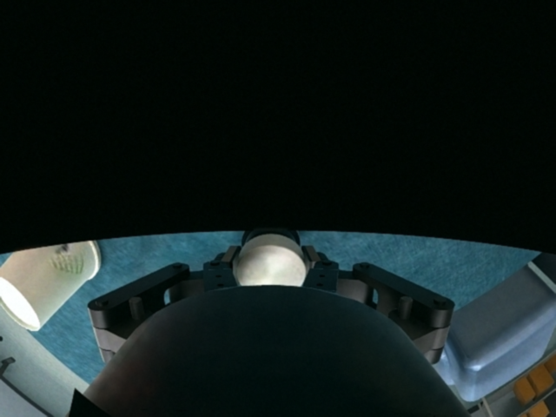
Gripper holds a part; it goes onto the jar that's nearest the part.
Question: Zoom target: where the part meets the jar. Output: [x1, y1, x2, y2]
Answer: [220, 190, 330, 300]
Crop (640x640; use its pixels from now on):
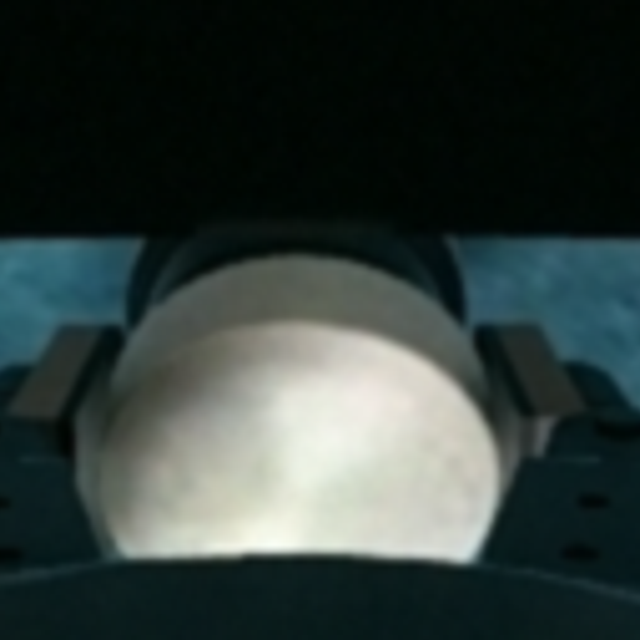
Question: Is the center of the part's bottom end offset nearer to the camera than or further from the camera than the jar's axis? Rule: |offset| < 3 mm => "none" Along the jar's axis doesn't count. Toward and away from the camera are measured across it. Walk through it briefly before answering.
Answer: Leading end at [299, 416], jar at [294, 384]
Gap along the axis ≈ 8.8 mm
Pushed straight on, it lands at [299, 369]
Its miss has a component of 15.1 px nearer to the camera
Scale that way ≈ 7.54 px/mm
Offset = 15.1 / 7.54 = 2.0 mm
So: none
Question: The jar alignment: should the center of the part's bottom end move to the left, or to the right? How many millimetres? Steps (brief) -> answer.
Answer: Leading end at [299, 416], jar at [294, 384]
Gap along the axis ≈ 8.8 mm
Pushed straight on, it lands at [299, 369]
Its miss has a component of 5.2 px to the right
Scale that way ≈ 9.13 px/mm
Offset = 5.2 / 9.13 = 0.6 mm
So: 0.6 mm left
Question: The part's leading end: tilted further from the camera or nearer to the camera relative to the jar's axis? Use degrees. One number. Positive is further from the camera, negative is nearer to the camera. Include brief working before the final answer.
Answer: Leading end at [299, 416]
10 mm back along its center line: [299, 477]
If it were straight, that would be at [298, 476]
The difference has a component of 1.4 px further from the camera
At about 7.91 px/mm, that's 1.4 / 7.91 = 0.2 mm
Its back end leans asin(0.2 / 10) = 1° that way, so its leading end points nearer to the camera
So: -1
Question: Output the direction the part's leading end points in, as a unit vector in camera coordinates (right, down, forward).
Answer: [-0.02, -0.44, 0.90]
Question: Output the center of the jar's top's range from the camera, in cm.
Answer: 17.7 cm
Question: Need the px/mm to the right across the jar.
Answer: 9.1
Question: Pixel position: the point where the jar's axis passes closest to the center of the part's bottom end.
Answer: [293, 432]
